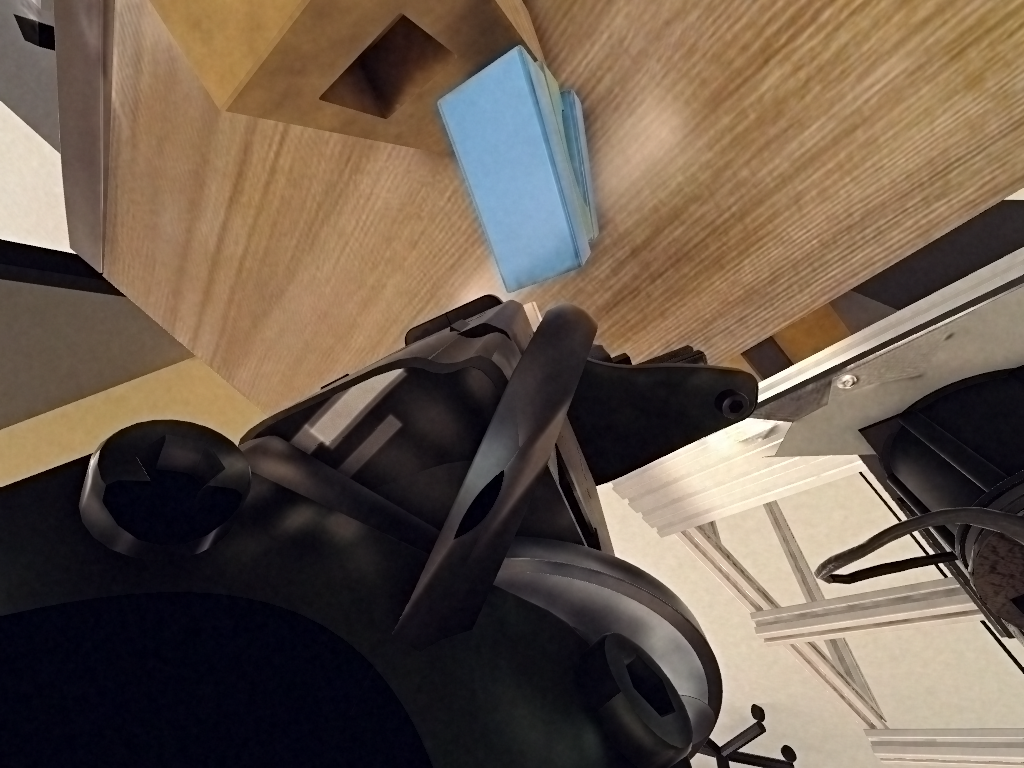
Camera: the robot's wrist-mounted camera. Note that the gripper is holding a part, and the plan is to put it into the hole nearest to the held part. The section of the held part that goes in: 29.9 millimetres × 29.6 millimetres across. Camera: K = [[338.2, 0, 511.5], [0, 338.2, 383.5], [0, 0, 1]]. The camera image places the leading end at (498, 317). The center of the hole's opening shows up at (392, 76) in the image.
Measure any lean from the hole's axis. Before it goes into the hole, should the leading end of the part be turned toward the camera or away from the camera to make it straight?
toward

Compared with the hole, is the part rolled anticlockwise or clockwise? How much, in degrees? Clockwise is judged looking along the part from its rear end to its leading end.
Clockwise, 17 degrees

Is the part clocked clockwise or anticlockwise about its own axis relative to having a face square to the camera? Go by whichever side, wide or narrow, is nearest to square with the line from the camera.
Anticlockwise

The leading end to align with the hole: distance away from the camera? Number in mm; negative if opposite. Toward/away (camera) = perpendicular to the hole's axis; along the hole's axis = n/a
2

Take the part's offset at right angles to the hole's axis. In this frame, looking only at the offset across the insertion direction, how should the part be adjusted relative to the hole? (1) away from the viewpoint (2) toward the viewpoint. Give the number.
1

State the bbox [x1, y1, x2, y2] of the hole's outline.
[317, 11, 458, 119]

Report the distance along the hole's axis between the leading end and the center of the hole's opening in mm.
81 mm

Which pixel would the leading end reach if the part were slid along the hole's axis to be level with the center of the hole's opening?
(382, 77)

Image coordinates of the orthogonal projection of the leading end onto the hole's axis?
(504, 313)
